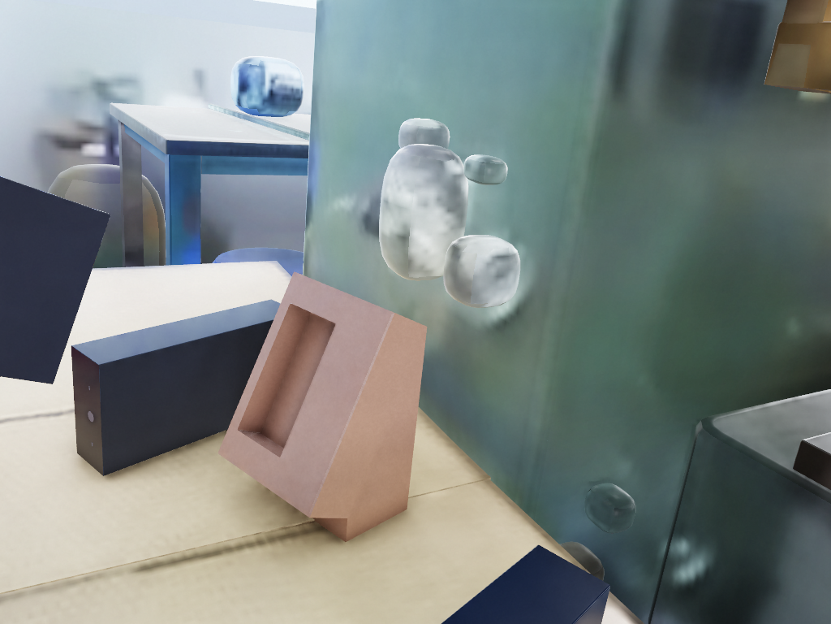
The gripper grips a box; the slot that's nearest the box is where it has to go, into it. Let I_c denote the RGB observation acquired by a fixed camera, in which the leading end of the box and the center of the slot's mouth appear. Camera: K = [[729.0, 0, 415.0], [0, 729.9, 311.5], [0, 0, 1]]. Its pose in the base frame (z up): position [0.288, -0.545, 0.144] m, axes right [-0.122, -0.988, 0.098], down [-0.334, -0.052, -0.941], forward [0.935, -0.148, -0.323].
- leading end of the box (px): (66, 291)
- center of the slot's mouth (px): (285, 378)
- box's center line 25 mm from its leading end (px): (7, 276)
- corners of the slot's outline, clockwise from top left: (290, 303), (336, 323), (280, 457), (237, 429)
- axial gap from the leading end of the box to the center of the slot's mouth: 135.2 mm
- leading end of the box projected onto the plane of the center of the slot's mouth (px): (277, 351)
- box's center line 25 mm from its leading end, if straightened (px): (10, 275)
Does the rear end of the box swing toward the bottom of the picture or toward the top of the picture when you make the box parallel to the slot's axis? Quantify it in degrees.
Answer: up, 2°
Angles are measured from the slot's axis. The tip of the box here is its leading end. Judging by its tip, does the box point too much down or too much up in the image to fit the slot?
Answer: up
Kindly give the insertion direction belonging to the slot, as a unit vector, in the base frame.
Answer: [0.61, -0.66, -0.43]
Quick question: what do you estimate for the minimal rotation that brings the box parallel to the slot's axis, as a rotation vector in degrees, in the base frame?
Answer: [4, 0, 5]
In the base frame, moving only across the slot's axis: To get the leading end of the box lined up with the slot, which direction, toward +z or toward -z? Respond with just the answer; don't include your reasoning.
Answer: -z
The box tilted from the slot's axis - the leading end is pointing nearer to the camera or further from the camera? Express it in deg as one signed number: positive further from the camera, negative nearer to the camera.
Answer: -6
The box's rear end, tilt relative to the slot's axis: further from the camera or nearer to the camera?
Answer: further
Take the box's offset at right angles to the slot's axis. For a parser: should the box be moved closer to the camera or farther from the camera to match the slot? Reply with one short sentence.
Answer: It should be moved closer to the camera.
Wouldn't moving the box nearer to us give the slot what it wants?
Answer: Yes
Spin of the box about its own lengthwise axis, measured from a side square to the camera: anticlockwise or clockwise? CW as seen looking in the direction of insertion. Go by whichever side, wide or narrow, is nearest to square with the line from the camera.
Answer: clockwise
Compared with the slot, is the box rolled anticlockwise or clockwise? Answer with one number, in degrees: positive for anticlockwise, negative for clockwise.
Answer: 3
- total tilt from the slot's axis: 6°
